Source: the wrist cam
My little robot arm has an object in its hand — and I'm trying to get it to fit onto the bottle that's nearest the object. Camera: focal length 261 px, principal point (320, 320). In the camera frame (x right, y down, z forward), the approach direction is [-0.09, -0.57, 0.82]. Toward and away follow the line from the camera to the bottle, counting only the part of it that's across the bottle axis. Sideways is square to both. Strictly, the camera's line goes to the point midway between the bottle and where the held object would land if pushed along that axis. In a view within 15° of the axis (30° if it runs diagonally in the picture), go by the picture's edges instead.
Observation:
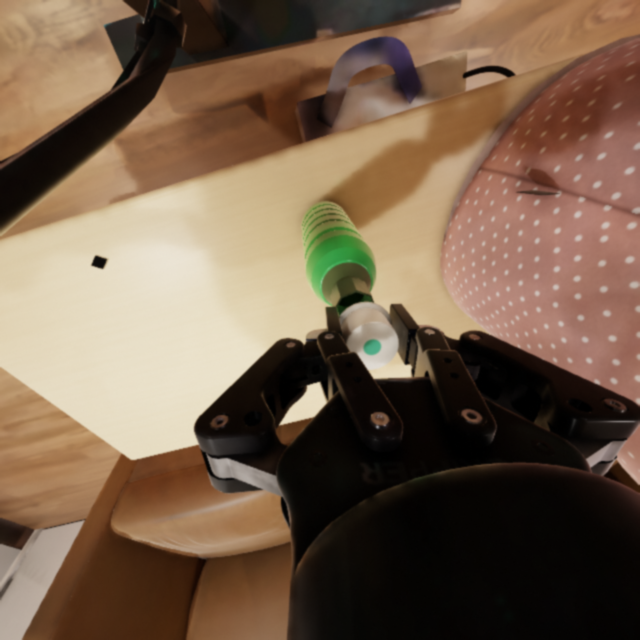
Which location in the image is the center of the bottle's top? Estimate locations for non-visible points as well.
(354, 309)
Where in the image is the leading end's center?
(363, 328)
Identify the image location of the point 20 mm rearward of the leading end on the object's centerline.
(371, 344)
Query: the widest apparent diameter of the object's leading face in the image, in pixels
58 px
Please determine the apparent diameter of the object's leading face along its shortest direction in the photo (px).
51 px
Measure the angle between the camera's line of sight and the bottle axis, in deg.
35.0 deg
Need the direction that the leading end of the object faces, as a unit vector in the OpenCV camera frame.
[-0.07, -0.41, 0.91]
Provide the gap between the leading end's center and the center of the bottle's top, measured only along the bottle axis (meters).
0.0192 m
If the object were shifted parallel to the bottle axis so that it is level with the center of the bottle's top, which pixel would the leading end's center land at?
(356, 311)
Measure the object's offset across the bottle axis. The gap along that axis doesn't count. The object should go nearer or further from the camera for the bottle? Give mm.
Nearer, 2.4 mm.
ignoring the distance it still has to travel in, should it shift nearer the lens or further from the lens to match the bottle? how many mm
nearer the lens, 2.4 mm
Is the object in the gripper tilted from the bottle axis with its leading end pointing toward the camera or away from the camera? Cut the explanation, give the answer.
away
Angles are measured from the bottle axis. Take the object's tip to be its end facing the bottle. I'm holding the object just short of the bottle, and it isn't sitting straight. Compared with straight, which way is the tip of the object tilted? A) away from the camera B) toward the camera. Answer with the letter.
A
